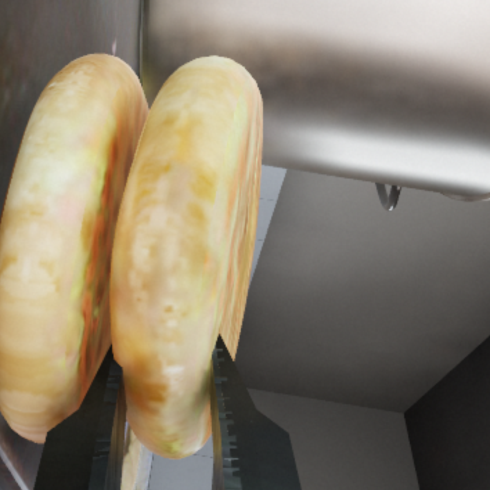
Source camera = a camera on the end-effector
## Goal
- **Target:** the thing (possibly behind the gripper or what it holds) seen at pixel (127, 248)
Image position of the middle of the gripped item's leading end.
[168, 248]

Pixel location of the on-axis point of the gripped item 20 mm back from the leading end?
[229, 256]

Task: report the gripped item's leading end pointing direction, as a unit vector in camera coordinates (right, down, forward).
[-0.96, -0.12, 0.27]

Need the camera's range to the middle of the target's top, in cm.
15.1 cm

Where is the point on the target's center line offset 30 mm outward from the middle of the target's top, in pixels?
[219, 261]

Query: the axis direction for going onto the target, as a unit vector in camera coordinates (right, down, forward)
[-0.99, -0.14, 0.07]

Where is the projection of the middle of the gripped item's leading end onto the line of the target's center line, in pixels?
[167, 254]

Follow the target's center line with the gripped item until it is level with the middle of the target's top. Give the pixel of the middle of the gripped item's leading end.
[128, 242]

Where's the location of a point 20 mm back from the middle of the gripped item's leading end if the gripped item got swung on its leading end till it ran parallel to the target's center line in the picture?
[229, 256]

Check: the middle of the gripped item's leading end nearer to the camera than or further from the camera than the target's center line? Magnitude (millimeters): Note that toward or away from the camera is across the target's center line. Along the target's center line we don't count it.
Unclear from this view: probably between 2.0 mm nearer and 12.0 mm further. I'd look again from closer, or from another side.

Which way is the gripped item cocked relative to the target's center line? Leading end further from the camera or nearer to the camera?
Further

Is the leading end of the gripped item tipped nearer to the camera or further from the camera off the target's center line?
Further

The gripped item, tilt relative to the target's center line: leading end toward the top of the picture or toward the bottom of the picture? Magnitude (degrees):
Down, 0.7 degrees
